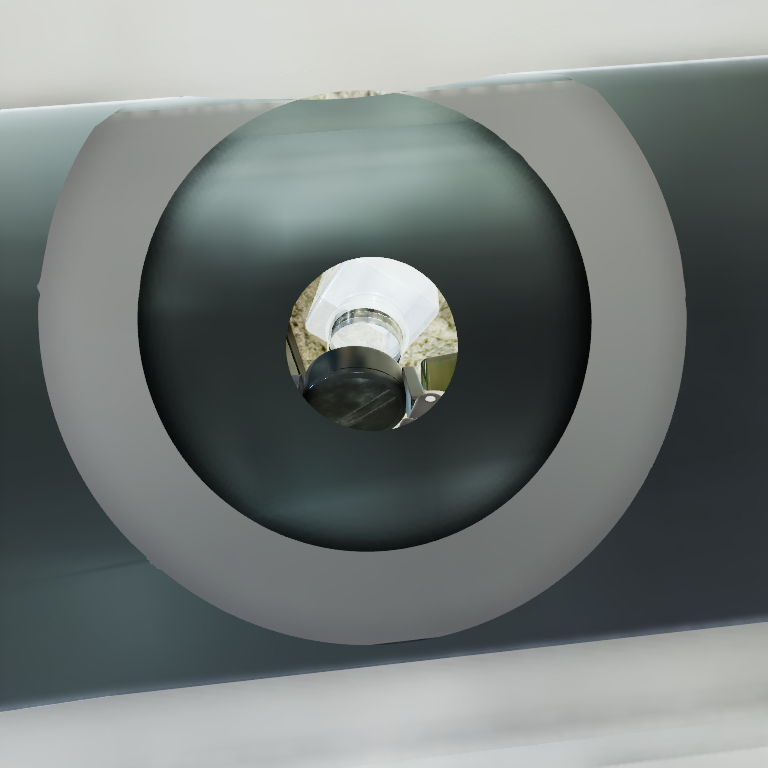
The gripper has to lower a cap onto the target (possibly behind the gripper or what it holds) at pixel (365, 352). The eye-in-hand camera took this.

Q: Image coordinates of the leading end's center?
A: (354, 383)
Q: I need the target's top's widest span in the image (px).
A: 77
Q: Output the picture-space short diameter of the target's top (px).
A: 59
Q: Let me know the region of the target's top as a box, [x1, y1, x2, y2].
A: [326, 320, 403, 380]
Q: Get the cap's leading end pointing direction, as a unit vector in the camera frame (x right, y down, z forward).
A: [-0.08, -0.72, 0.69]
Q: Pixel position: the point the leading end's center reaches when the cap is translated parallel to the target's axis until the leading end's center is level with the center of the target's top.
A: (361, 343)
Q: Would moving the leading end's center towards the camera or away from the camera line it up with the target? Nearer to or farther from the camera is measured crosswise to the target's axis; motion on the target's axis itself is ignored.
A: Away
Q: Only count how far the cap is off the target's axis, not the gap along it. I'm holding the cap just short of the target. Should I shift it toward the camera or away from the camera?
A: I should shift it away from the camera.
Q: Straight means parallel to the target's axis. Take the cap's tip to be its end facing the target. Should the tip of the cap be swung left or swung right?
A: It should be swung right.
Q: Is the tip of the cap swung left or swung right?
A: It's swung left.
